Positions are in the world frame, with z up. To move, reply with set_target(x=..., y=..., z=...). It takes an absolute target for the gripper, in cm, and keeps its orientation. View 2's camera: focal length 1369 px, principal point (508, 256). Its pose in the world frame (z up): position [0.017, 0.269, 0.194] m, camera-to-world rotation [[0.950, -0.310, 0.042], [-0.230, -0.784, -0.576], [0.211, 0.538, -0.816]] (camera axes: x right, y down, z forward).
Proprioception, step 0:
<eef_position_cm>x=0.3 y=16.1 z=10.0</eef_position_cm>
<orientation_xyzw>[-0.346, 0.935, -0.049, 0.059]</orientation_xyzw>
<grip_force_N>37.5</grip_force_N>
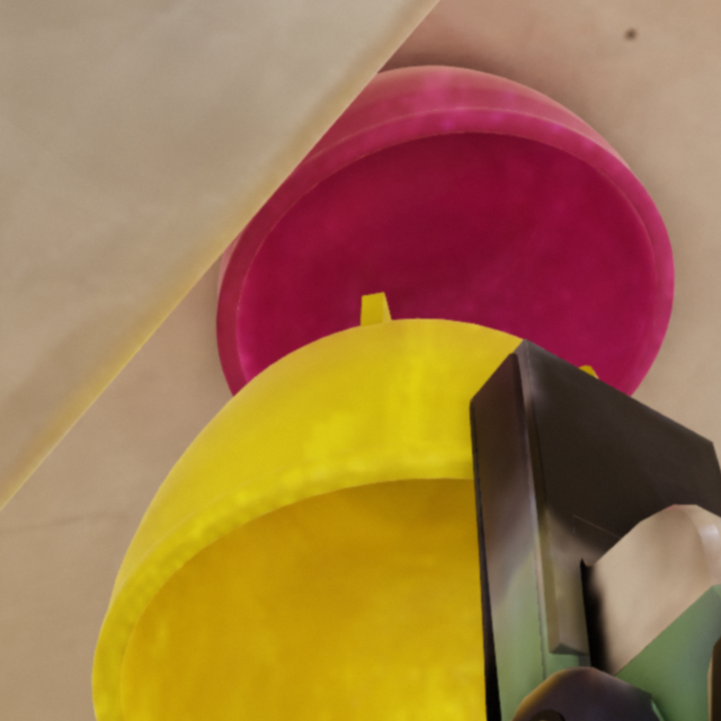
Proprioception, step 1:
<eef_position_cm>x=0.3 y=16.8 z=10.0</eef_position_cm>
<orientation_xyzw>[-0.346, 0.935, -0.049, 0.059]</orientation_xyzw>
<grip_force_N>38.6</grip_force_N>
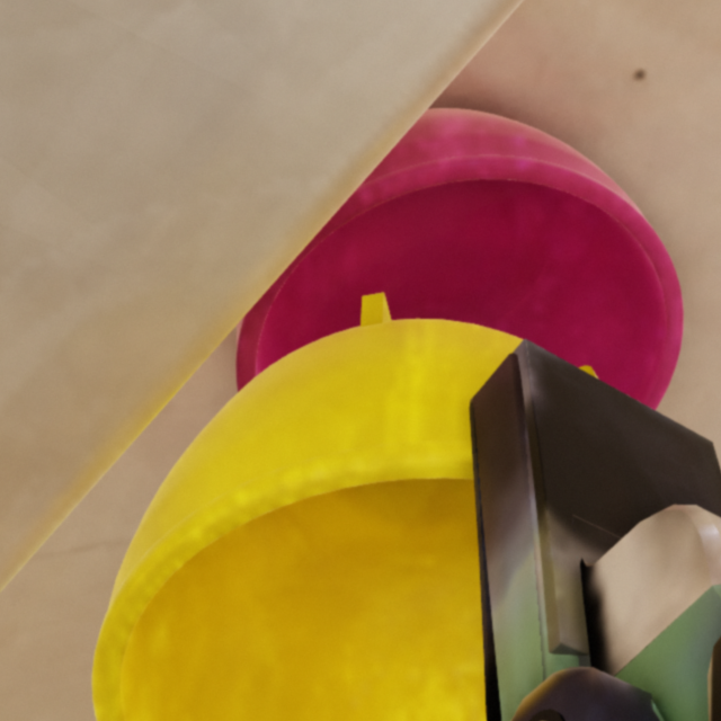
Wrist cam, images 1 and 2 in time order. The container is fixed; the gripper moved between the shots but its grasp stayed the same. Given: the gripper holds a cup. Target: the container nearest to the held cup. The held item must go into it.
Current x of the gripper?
0.3 cm

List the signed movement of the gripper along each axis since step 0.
x=0.0 y=0.7 z=0.0
